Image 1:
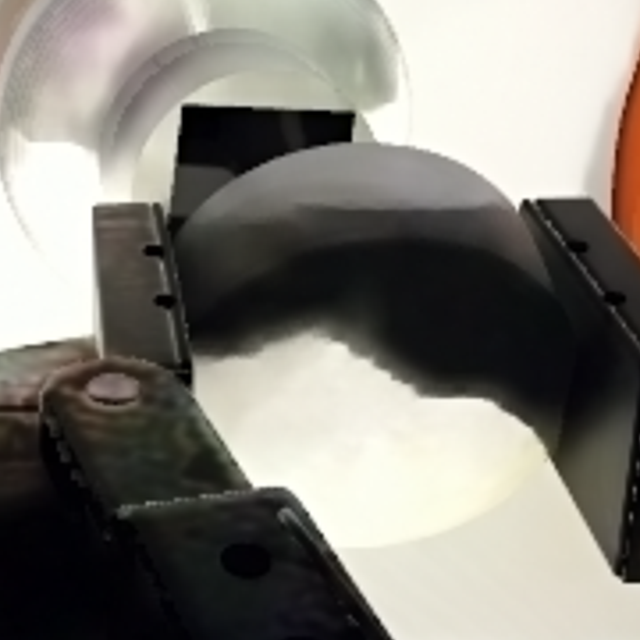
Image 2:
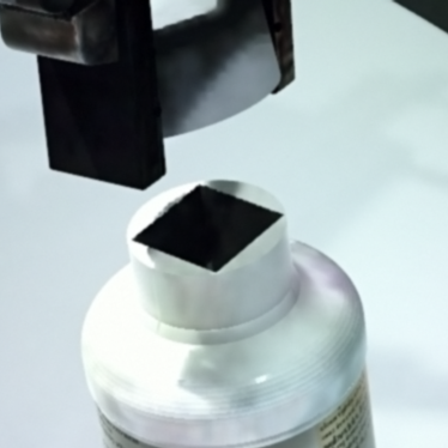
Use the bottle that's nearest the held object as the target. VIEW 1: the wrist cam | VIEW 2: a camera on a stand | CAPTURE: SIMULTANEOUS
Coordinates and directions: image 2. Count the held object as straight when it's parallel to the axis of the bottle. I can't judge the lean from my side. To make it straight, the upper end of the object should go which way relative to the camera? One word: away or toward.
toward
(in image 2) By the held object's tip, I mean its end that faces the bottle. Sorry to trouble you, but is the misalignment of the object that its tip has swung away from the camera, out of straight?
No
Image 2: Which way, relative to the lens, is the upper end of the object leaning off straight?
Away from the lens
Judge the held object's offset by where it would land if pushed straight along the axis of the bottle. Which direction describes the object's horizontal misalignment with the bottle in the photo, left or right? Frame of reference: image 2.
Left
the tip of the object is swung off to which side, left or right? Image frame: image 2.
right
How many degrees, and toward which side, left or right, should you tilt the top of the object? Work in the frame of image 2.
6.8 degrees, right
